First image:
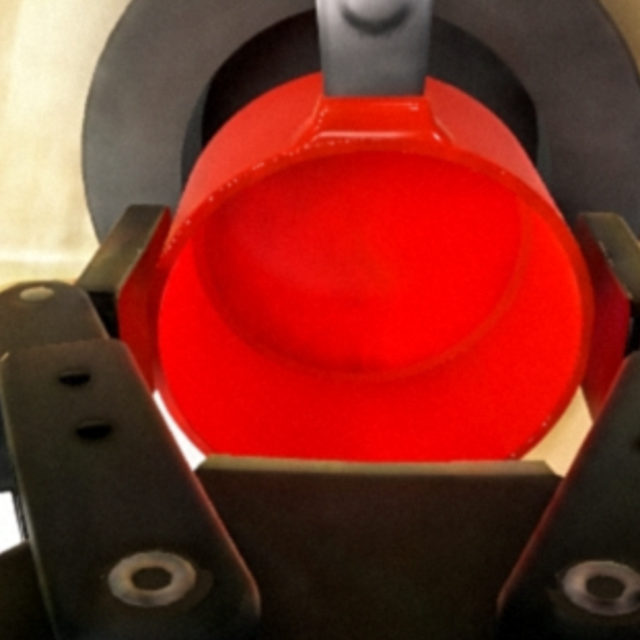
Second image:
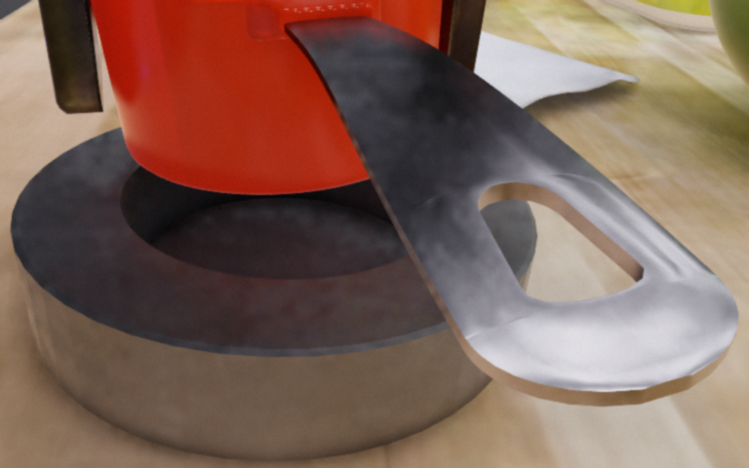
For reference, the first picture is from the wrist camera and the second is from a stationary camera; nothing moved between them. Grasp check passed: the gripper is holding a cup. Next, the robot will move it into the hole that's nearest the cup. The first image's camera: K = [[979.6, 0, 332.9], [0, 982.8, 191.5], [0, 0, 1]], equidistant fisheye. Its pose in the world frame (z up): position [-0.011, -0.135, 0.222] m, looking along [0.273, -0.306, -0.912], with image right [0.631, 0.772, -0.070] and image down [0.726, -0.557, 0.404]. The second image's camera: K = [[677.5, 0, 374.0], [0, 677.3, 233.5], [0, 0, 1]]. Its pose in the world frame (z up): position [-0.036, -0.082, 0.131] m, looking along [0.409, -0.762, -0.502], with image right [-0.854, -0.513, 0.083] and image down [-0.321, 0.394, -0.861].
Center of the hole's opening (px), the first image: (364, 186)
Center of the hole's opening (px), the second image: (287, 190)
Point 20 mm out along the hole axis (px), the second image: (289, 96)
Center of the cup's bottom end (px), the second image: (282, 130)
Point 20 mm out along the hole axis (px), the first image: (359, 238)
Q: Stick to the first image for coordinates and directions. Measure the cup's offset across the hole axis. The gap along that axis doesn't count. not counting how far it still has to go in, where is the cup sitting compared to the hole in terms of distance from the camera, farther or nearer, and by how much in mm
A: farther, 4.3 mm
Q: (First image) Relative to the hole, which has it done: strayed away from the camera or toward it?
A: away
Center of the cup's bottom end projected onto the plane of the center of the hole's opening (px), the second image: (282, 181)
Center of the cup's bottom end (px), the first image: (362, 238)
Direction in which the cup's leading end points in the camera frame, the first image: [-0.01, -0.43, 0.90]
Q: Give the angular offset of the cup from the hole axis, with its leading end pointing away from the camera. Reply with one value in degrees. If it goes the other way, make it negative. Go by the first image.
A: -1.3
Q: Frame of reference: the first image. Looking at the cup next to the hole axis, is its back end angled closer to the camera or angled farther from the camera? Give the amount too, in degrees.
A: Farther, 1.3°
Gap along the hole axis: 1.12 cm
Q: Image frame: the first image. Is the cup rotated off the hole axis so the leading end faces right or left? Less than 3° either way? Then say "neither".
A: Left
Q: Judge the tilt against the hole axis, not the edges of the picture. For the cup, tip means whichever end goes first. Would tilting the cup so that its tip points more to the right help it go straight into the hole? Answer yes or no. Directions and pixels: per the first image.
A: yes
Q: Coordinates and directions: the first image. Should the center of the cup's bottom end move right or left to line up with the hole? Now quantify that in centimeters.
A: Left, 0.05 cm
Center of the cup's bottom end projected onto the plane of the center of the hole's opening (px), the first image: (365, 209)
